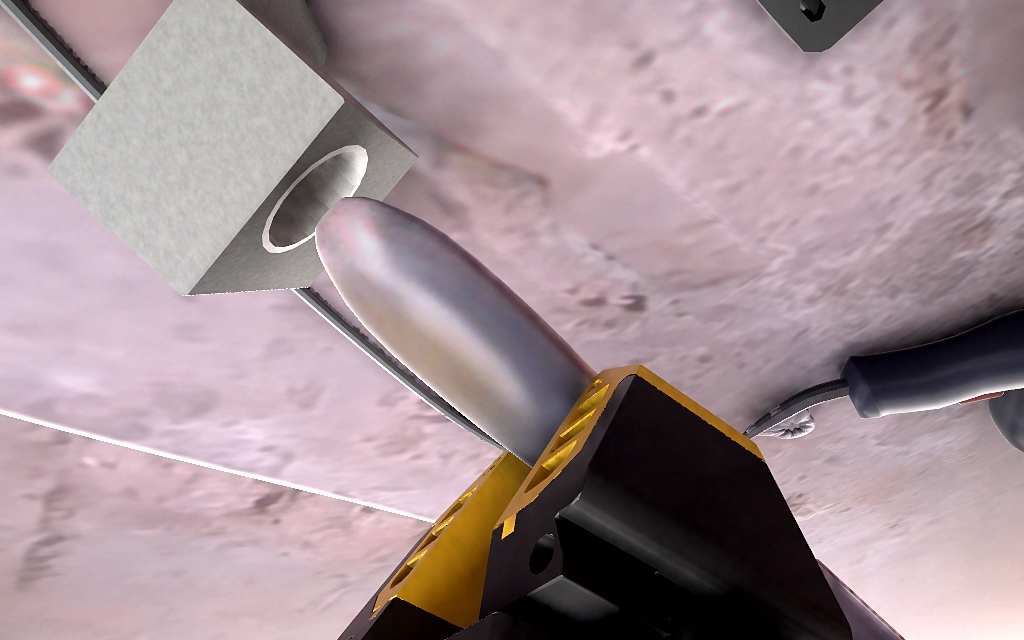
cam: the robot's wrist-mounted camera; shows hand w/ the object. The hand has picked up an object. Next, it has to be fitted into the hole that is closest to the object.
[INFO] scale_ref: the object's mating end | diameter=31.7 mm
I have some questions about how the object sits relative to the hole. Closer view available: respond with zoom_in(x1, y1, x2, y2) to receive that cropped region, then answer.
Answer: zoom_in(170, 10, 630, 470)
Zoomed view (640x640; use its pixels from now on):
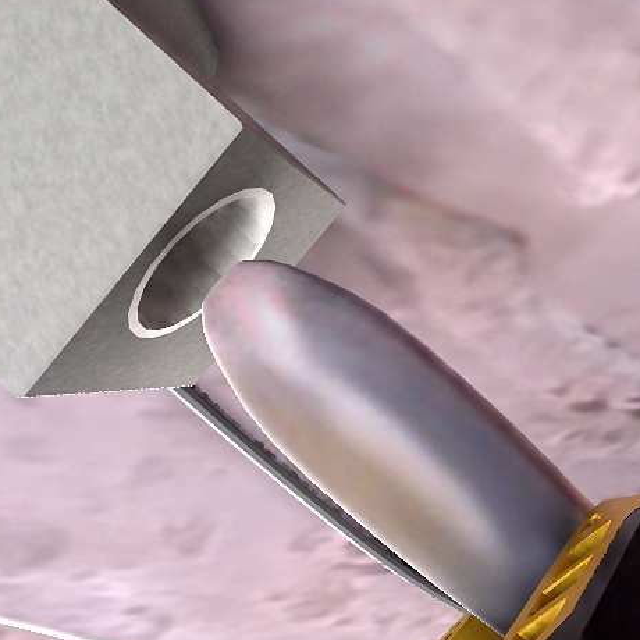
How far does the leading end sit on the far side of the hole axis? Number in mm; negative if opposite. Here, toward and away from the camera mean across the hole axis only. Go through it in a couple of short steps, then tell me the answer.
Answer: Leading end at (224, 284), hole at (205, 265)
Gap along the axis ≈ 8.6 mm
Pushed straight in, it lands at (189, 252)
Its miss has a component of 20.3 px towards the camera
Scale that way ≈ 2.1 px/mm
Offset = 20.3 / 2.1 = 9.7 mm
=> -9.7
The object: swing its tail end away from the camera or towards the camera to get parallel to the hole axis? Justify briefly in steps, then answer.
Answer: If it were straight, the object would be seen about 71° from end-on
It's seen about 78° from end-on
Its tail end leans 78 - 71 = 7° away from the camera, so its leading end points towards the camera
=> towards
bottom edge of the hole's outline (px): (144, 328)
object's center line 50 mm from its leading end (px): (430, 467)
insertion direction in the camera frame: [-0.74, -0.67, 0.01]
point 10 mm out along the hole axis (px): (243, 300)
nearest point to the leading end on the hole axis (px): (238, 295)
